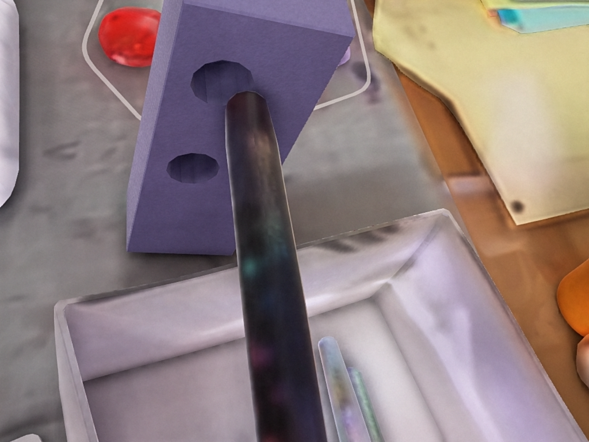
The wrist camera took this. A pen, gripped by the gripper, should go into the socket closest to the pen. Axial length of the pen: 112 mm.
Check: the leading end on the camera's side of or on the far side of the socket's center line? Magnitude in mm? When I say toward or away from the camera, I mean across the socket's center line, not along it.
far side, 4.5 mm

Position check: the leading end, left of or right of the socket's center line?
right

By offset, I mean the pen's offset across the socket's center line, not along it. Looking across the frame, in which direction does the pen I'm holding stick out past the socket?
To the right.

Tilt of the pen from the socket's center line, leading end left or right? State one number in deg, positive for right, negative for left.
0

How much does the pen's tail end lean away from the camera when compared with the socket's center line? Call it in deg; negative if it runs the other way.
0

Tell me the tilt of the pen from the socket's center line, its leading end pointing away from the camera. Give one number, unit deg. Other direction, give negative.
0

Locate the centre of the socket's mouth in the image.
(222, 83)

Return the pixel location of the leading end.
(245, 99)

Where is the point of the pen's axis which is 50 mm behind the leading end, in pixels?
(273, 303)

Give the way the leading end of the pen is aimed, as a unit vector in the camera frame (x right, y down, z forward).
[-0.15, -0.86, 0.49]

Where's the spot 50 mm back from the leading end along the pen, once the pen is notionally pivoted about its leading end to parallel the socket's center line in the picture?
(271, 303)

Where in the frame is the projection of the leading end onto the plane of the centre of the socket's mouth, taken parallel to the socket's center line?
(245, 95)
